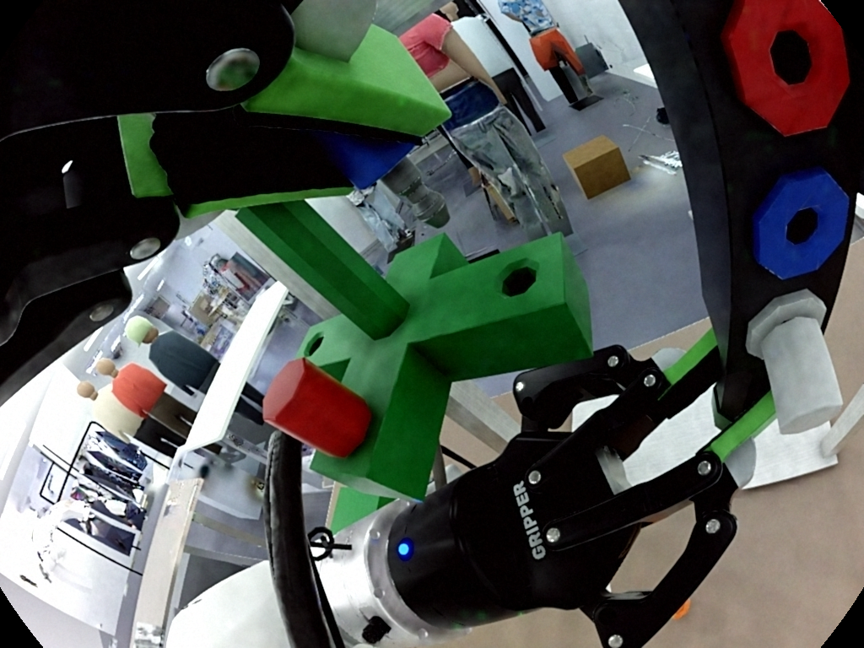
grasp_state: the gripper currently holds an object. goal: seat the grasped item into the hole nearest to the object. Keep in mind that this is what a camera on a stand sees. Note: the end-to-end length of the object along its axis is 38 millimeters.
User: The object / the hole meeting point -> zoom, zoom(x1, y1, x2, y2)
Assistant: zoom(310, 90, 620, 400)
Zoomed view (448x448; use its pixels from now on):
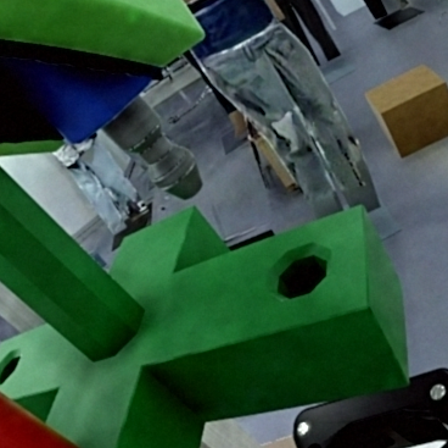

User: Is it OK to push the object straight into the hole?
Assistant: Not yet. Tilt the object's rear end 2.4° to the right and 2.3° toward the viewer, pivoting on its leading end. Shift the object 6 mm to the right and 2 mm toward the viewer. Then push it straight in.
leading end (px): (193,192)
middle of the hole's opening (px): (298,270)
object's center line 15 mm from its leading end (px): (125,116)
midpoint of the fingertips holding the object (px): (75,40)
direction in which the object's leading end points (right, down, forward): [0.63, 0.59, 0.51]
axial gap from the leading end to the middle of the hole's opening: 21 mm
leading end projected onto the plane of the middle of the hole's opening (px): (264,284)
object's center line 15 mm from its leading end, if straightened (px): (129,114)
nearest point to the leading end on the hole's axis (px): (229,173)
